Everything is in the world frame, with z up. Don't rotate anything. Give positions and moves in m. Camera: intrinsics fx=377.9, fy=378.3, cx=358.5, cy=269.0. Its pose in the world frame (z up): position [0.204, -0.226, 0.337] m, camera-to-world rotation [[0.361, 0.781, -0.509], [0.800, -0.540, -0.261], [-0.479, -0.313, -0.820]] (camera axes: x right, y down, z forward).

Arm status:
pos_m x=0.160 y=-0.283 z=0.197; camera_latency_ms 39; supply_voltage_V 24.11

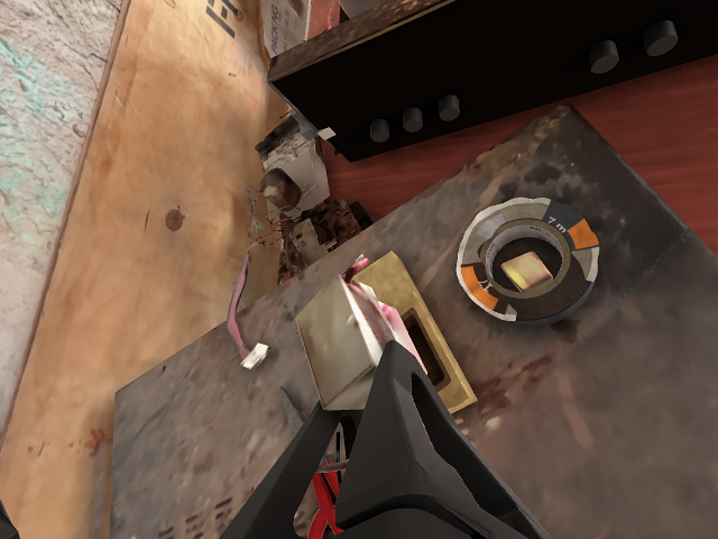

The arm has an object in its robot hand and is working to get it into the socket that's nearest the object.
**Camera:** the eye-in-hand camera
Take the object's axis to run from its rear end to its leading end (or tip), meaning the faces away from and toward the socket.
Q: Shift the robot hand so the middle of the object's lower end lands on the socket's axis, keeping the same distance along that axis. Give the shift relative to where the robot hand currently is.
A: x=0.000 y=0.000 z=0.000
